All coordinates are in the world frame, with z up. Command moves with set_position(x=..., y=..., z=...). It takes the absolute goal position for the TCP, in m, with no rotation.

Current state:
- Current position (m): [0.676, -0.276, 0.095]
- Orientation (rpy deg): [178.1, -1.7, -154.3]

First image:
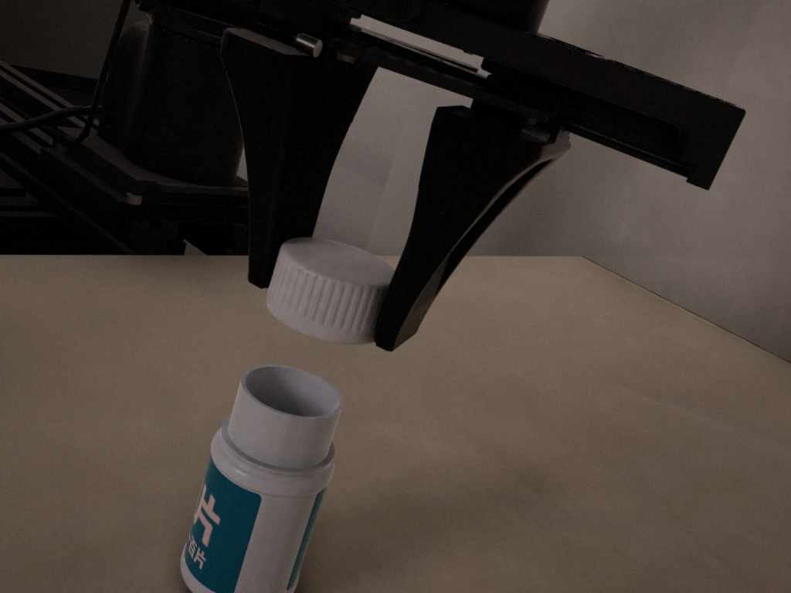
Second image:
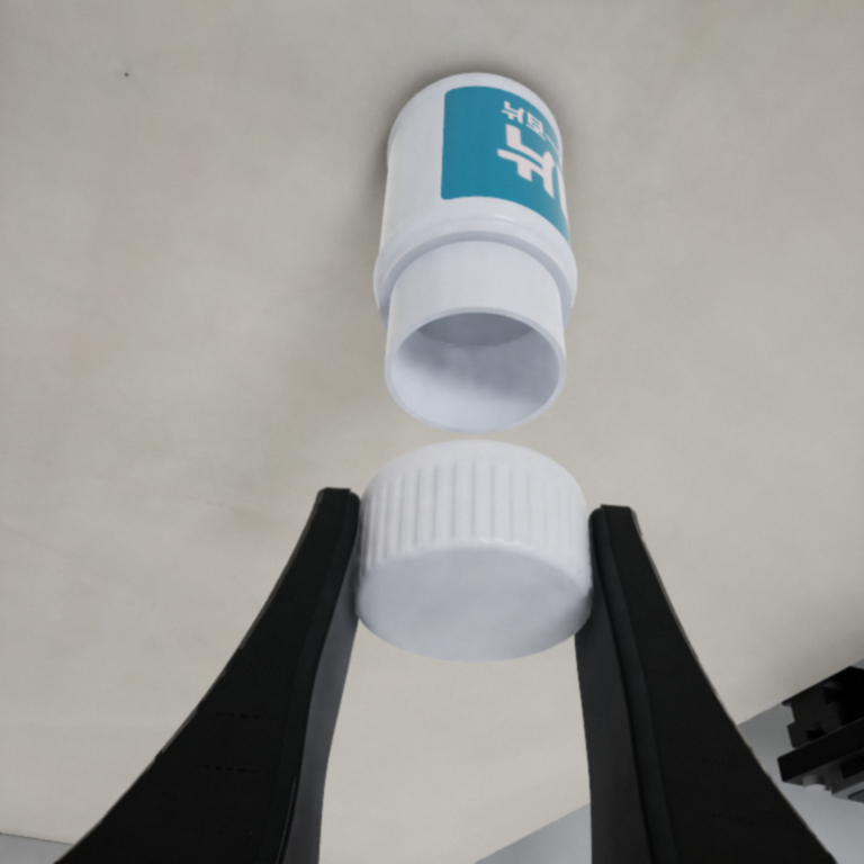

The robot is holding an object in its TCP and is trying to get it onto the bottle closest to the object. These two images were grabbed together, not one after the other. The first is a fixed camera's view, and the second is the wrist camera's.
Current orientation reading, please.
[178.1, -1.7, -154.3]
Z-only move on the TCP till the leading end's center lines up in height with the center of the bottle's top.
set_position(x=0.676, y=-0.276, z=0.072)
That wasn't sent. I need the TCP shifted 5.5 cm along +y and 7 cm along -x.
set_position(x=0.606, y=-0.221, z=0.095)
